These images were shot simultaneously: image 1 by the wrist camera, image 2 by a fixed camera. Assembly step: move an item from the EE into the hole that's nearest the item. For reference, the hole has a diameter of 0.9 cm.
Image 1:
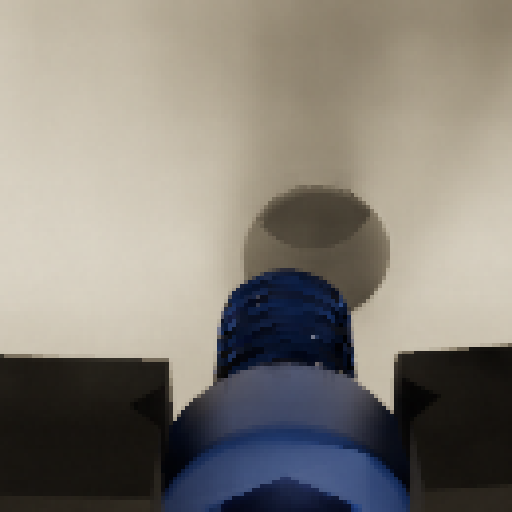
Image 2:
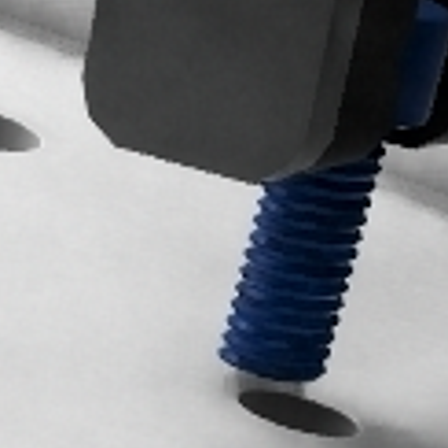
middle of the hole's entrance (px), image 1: x=317, y=254
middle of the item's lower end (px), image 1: x=284, y=325
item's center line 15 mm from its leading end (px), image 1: x=285, y=426
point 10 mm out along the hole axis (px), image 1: x=320, y=309
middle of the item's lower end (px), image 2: x=270, y=366
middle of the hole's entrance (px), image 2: x=298, y=412
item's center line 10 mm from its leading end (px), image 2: x=304, y=238
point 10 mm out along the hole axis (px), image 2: x=335, y=284
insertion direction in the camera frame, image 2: [-0.23, 0.90, 0.36]
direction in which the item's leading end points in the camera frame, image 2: [-0.22, 0.91, 0.35]
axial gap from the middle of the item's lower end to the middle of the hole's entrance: 1.8 mm
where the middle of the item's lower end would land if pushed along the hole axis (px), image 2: x=263, y=389
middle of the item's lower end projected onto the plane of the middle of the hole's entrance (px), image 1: x=284, y=315
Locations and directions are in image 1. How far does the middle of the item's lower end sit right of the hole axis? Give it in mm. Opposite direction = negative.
-2.2
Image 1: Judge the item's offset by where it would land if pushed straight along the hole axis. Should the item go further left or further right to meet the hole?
right
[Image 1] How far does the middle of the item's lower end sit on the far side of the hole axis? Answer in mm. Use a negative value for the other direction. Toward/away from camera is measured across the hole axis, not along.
4.1
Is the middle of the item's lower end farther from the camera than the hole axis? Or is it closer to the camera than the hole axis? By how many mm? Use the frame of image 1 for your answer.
4.1 mm farther
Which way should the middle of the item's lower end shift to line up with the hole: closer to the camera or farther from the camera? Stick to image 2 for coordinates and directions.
closer
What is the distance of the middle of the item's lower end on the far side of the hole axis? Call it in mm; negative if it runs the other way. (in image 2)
3.6
